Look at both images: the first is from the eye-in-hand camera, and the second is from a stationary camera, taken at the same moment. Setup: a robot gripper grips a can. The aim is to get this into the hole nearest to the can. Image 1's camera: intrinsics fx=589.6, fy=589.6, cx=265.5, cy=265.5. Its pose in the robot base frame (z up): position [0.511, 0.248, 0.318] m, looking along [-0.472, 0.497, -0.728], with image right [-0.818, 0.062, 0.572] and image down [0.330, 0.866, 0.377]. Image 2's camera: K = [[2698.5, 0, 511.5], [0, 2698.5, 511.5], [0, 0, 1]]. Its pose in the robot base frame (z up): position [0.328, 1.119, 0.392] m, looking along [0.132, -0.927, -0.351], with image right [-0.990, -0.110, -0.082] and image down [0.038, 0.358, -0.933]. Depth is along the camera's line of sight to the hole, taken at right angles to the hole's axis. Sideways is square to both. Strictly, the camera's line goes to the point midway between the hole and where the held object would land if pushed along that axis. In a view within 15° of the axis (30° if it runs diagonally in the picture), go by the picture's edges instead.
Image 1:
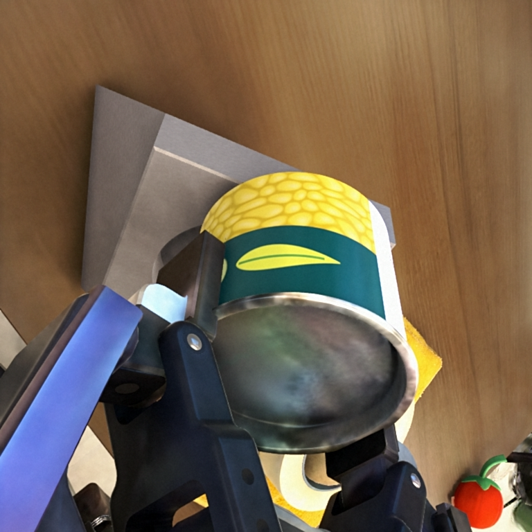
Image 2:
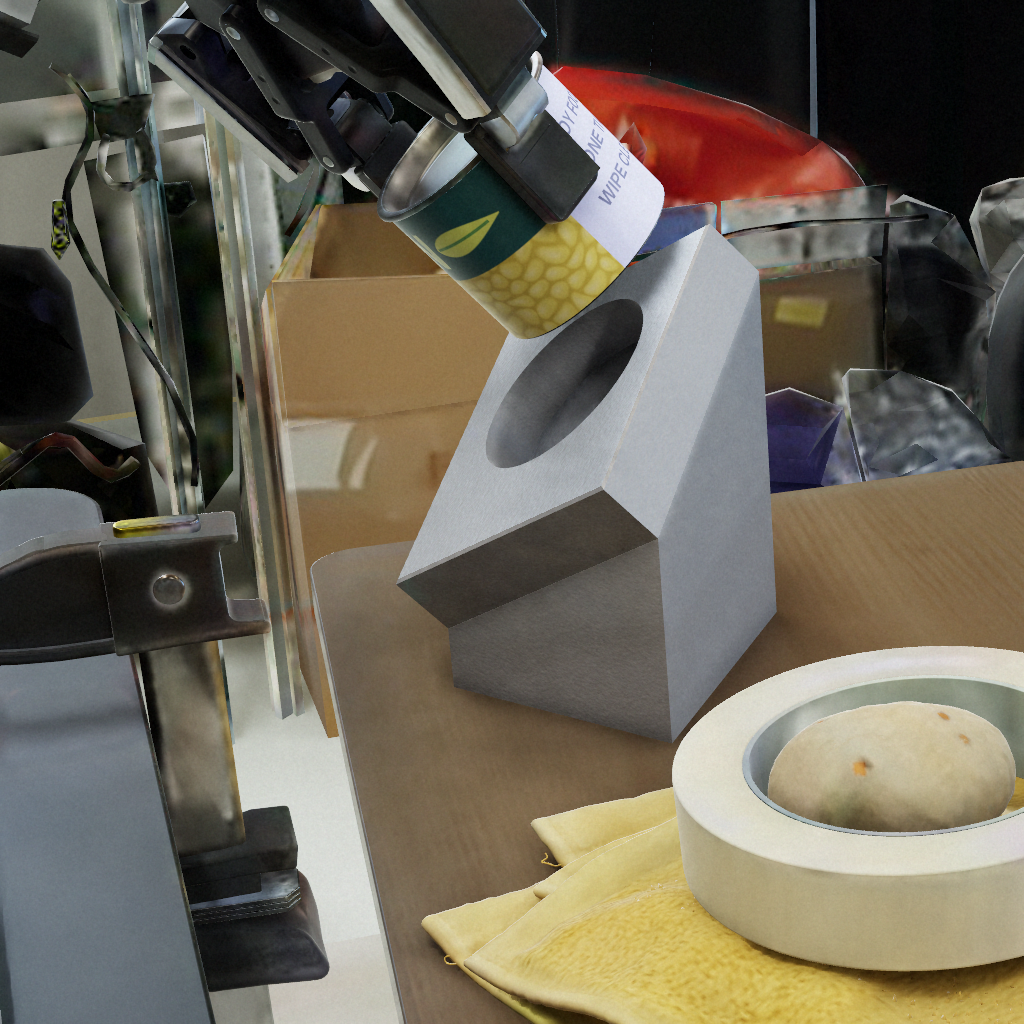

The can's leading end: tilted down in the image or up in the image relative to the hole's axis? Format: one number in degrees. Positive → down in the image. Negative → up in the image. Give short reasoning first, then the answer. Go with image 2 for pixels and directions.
Leading end at [587, 259]
50 mm back along its center line: [470, 146]
If it were straight, that would be at [469, 149]
The difference has a component of 2.6 px up in the image
At about 3.44 px/mm, that's 2.6 / 3.44 = 0.8 mm
Its rear end leans asin(0.8 / 50) = 1° that way, so its leading end points down in the image
Final answer: +1
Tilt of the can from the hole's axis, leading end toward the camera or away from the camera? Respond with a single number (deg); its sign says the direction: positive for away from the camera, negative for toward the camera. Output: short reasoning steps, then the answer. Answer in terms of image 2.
Leading end at [587, 259]
50 mm back along its center line: [470, 146]
If it were straight, that would be at [469, 149]
The difference has a component of 0.9 px away from the camera
At about 0.99 px/mm, that's 0.9 / 0.99 = 0.9 mm
Its rear end leans asin(0.9 / 50) = 1° that way, so its leading end points toward the camera
Final answer: -1
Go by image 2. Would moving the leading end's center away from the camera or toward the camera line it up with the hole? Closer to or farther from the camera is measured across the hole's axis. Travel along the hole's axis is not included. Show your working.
Image 2: leading end at [587, 259], hole at [563, 382]
Image 1: leading end at [293, 251], hole at [234, 287]
Let g be the gap along the axis, d the offset away from image 2's camera, and s the offset downward in image 2
s ≈ -31.4 mm
In image 2 it looks 19.4 mm out along the axis: 0.93 g + 0.36 d + 0.01 s = 19.4
In image 1 it looks -14.3 mm out along the axis: 0.7 g - 0.63 d + 0.34 s = -14.3
Solving: g = 13.3 mm, d = 20.5 mm
Final answer: Toward
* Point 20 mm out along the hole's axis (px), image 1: [229, 325]
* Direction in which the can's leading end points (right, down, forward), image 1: [0.05, -0.66, 0.75]
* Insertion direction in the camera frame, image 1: [0.06, -0.67, 0.74]
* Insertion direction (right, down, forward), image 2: [0.70, 0.61, 0.38]
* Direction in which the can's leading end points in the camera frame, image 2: [0.69, 0.63, 0.37]
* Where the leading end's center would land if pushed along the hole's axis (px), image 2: [616, 287]
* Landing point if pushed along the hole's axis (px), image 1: [293, 227]
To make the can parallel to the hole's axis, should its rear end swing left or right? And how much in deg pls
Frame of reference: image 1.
0°
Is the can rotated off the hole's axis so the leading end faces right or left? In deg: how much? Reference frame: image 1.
0°
